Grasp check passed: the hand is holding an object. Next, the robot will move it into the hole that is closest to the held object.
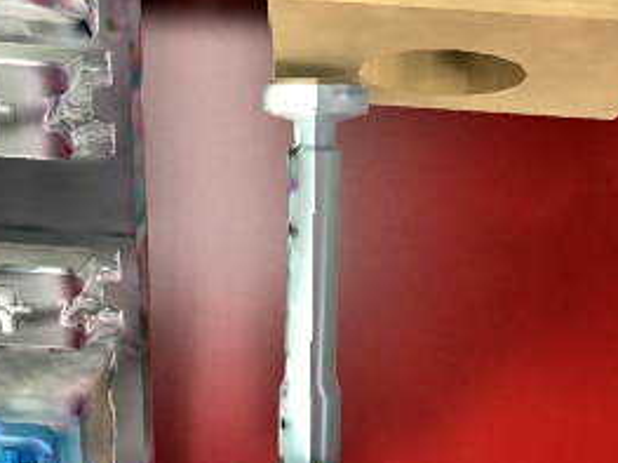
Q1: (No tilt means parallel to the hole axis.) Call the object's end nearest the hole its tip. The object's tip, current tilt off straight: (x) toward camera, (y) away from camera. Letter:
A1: x
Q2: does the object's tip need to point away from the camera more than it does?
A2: yes
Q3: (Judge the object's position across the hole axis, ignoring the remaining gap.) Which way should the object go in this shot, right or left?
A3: It should go right.
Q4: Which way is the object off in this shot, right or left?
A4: It's off to the left.
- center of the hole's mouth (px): (442, 74)
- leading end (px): (316, 78)
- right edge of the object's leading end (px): (369, 80)
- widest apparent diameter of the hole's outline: 168 px
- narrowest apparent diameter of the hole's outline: 46 px
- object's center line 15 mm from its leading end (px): (308, 306)
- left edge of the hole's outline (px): (358, 70)
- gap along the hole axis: 0.7 mm
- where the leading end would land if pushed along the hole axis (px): (316, 67)
